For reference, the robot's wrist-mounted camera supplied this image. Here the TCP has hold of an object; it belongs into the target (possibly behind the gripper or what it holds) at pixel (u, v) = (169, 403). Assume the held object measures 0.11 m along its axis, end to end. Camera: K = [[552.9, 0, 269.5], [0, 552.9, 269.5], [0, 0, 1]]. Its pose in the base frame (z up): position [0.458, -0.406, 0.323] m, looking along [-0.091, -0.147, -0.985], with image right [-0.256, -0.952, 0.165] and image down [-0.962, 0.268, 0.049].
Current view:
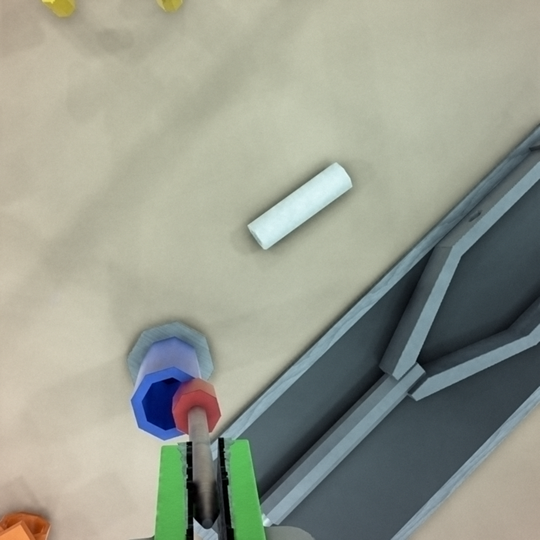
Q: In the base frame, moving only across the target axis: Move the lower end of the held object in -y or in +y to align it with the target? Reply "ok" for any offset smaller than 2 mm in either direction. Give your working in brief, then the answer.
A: Move right ≈ -11.3 mm, along [-0.24, -0.97, 0.00]
Move away from the camera ≈ 1.2 mm, along [-0.97, 0.24, 0.00]
y: -11.3 × -0.97 + 1.2 × 0.24 = 11.2 mm
Answer: +y
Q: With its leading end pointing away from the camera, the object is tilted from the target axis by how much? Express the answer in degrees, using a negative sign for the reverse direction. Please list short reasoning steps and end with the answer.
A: If it were straight, the object would be seen about 16° from end-on
It's seen about 15° from end-on
Its tail end leans 16 - 15 = 1° toward the camera, so its leading end points away from the camera
Answer: 1
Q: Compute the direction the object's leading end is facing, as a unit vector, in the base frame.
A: [-0.02, 0.00, -1.00]
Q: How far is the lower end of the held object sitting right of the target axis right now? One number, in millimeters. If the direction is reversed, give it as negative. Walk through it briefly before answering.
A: Leading end at (195,399), target at (169,403)
Gap along the axis ≈ 0.3 mm
Pushed straight in, it lands at (195,399)
Its miss has a component of 26.6 px right
Scale that way ≈ 2.35 px/mm
Offset = 26.6 / 2.35 = 11.3 mm
Answer: 11.3
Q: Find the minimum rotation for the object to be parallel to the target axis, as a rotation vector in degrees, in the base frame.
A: [0, -1, 0]
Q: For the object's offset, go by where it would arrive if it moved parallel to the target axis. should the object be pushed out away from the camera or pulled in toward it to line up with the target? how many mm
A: pushed out away from the camera, 1.2 mm
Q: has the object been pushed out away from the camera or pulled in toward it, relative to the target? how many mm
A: pulled in toward the camera, 1.2 mm
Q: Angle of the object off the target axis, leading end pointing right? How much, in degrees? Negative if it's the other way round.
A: 0
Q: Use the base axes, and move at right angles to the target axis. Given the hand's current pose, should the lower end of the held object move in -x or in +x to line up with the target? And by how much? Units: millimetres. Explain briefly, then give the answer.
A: Move right ≈ -11.3 mm, along [-0.24, -0.97, 0.00]
Move away from the camera ≈ 1.2 mm, along [-0.97, 0.24, 0.00]
x: -11.3 × -0.24 + 1.2 × -0.97 = 1.5 mm
Answer: +x, 1.5 mm
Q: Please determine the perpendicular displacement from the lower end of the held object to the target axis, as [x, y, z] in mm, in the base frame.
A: [1.5, 11.3, 0.0]
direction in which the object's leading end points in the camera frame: [-0.16, -0.04, 0.99]
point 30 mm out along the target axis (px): (167,426)
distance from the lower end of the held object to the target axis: 11.4 mm
